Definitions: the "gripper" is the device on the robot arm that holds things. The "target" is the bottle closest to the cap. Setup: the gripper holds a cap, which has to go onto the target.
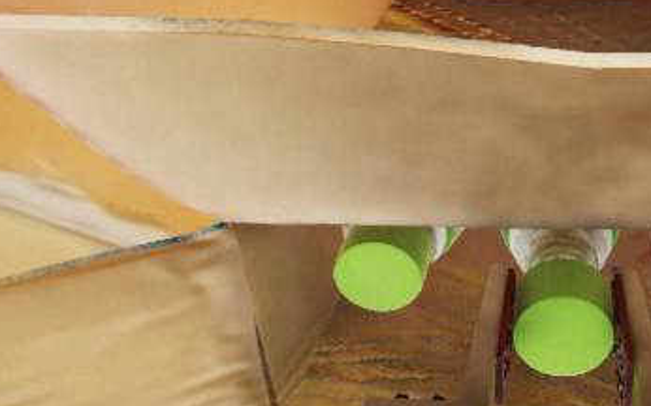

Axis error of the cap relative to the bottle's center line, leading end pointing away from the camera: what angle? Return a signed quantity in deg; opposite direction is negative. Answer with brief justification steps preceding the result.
Leading end at [562, 299]
10 mm back along its center line: [563, 322]
If it were straight, that would be at [563, 323]
The difference has a component of 1.3 px towards the camera
At about 2.5 px/mm, that's 1.3 / 2.5 = 0.5 mm
Its rear end leans asin(0.5 / 10) = 3° that way, so its leading end points away from the camera
Answer: 3
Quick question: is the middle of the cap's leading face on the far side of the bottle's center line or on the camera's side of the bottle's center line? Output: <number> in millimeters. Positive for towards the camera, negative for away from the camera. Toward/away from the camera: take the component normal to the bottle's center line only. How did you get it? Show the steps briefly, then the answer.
Leading end at [562, 299], bottle at [561, 279]
Gap along the axis ≈ 15.2 mm
Pushed straight on, it lands at [561, 265]
Its miss has a component of 13.2 px towards the camera
Scale that way ≈ 2.3 px/mm
Offset = 13.2 / 2.3 = 5.7 mm
Answer: 5.7
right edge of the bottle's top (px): [597, 278]
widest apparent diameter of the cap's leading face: 99 px
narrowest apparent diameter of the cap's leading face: 80 px
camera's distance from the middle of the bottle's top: 22.9 cm
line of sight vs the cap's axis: 41°
